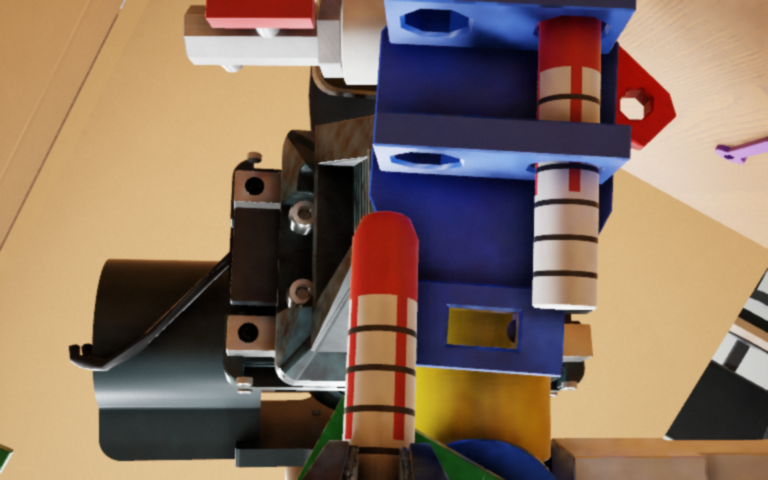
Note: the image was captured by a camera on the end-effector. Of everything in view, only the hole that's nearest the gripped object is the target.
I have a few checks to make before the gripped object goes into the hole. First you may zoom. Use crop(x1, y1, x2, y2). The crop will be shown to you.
crop(180, 50, 600, 470)
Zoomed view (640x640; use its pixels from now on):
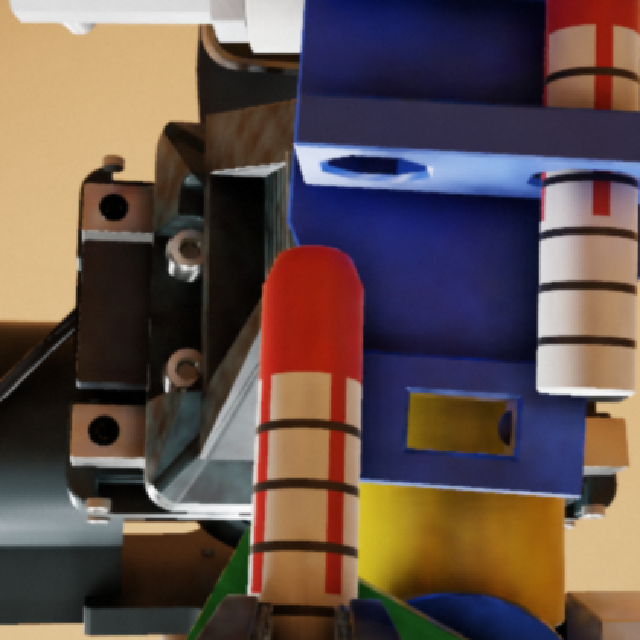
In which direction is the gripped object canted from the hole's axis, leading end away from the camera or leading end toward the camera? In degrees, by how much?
13° away
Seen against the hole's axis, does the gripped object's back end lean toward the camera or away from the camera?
Toward
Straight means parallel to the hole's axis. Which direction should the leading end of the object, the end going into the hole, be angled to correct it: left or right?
right
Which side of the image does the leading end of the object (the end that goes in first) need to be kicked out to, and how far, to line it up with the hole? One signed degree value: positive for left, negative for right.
-2°
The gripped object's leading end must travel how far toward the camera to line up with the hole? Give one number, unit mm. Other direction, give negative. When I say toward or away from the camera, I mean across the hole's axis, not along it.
-6.2
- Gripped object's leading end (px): [314, 257]
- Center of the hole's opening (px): [376, 168]
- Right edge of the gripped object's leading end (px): [357, 259]
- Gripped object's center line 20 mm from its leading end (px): [306, 477]
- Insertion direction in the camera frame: [0.06, -0.99, 0.11]
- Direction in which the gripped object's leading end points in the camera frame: [0.03, -0.94, 0.34]
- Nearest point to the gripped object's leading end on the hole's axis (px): [371, 269]
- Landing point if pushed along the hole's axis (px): [320, 151]
